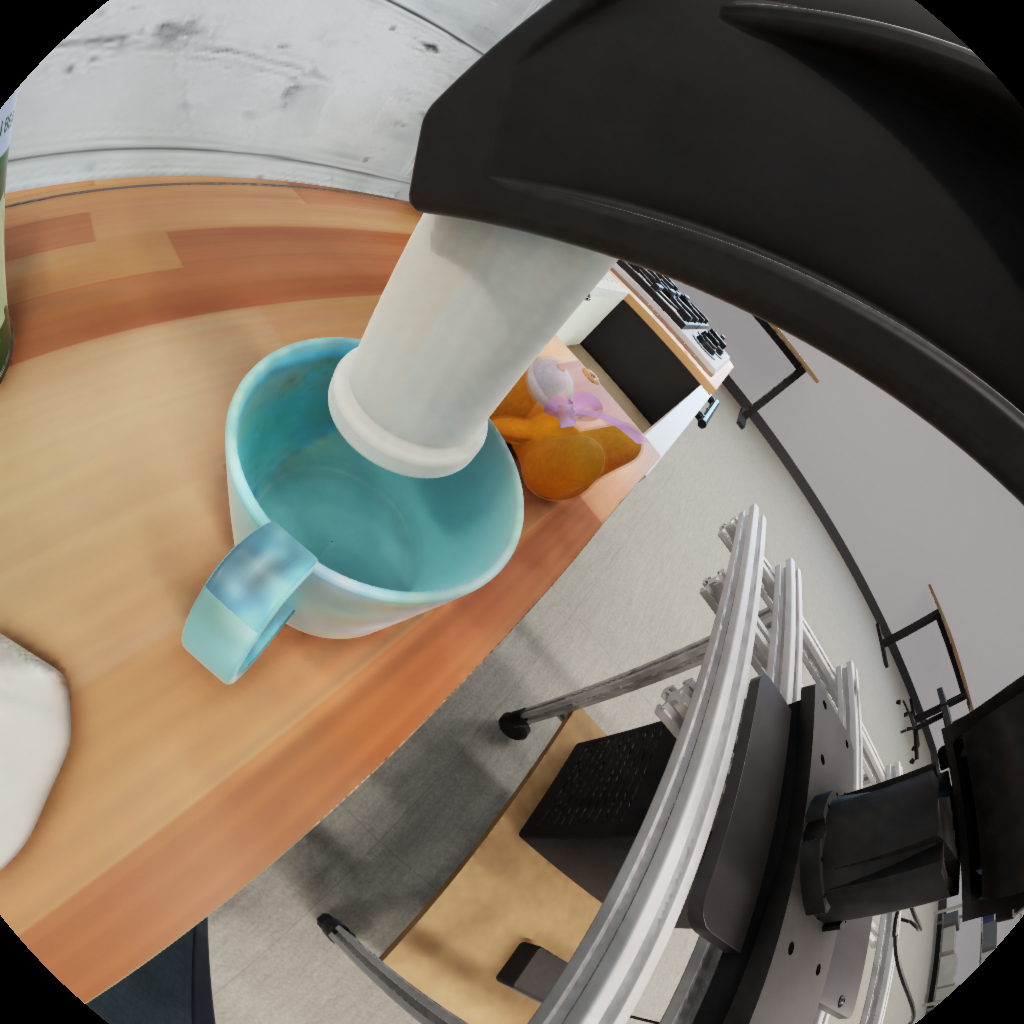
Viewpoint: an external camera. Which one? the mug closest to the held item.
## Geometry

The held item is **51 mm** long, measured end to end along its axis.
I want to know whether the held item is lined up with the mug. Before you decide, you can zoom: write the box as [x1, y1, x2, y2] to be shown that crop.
[100, 90, 730, 720]
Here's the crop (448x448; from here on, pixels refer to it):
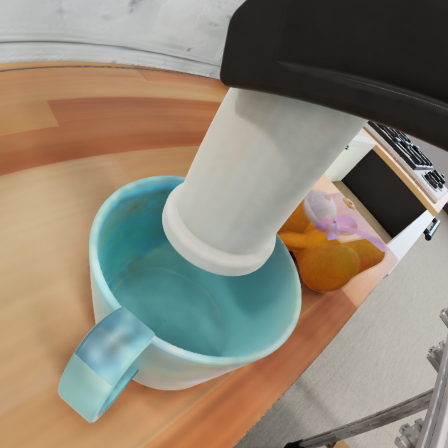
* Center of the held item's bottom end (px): [217, 230]
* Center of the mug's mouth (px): [207, 252]
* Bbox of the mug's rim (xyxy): [97, 178, 297, 355]
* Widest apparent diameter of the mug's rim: 216 px
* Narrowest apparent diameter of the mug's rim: 154 px
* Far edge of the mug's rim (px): [240, 202]
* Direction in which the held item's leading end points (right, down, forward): [-0.53, 0.51, 0.68]
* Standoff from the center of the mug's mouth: 3.5 mm
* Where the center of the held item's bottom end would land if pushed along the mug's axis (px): [211, 238]

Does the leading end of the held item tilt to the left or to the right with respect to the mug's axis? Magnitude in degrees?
3° right

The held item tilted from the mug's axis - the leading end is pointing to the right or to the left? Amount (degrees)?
3° right

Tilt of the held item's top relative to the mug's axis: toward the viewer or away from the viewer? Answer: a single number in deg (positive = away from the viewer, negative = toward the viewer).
-3

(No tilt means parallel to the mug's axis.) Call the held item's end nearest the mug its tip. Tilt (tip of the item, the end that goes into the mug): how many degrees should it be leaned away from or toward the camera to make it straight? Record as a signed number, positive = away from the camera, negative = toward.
-3°

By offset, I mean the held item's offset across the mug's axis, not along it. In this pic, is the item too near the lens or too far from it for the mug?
Too far
